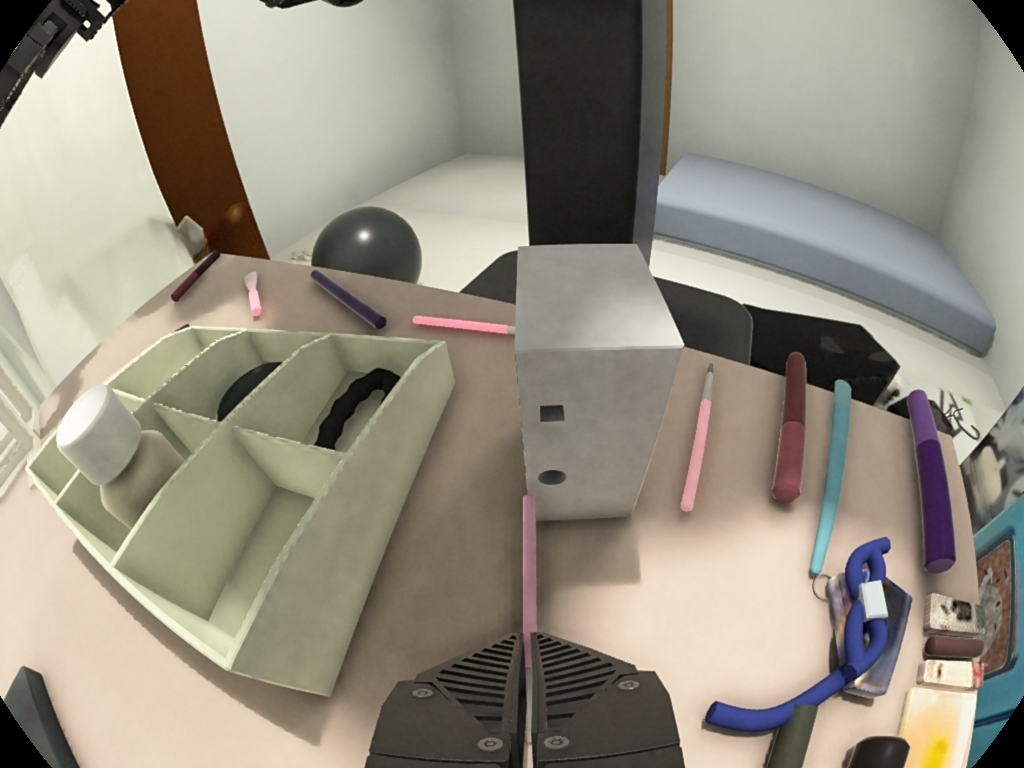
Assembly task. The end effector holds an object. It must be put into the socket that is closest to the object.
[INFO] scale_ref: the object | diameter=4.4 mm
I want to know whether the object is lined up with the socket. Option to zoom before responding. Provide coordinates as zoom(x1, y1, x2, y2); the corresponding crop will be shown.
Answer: zoom(420, 420, 580, 580)
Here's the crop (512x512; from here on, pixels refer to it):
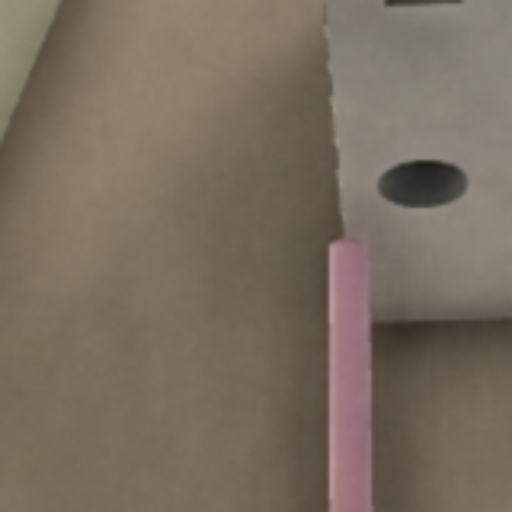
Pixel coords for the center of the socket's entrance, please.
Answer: (423, 184)
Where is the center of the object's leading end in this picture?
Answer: (348, 240)
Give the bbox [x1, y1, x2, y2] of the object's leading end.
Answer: [329, 235, 367, 245]
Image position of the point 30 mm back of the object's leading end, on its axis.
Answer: (351, 502)
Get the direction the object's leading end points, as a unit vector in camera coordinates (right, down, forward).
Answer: [0.00, -0.86, 0.51]
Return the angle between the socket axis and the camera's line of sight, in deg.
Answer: 58.1 degrees
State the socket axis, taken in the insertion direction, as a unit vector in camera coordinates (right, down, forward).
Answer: [0.03, -0.71, 0.71]
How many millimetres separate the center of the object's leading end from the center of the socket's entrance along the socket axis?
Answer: 2.4 mm
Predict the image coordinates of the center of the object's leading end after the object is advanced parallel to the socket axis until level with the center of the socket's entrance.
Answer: (348, 223)
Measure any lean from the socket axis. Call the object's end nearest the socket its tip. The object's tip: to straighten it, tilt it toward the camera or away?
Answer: Away, by 14.6°.
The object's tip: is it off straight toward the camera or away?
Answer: Toward, by 14.6°.
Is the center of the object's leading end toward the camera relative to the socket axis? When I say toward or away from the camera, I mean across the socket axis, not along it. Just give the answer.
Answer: no
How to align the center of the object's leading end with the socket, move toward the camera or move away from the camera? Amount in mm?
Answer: toward, 8.1 mm
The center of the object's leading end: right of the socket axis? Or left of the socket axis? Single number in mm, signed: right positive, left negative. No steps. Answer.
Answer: -8.4
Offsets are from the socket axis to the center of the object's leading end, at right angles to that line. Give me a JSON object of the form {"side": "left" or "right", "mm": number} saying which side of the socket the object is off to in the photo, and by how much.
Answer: {"side": "left", "mm": 8.4}
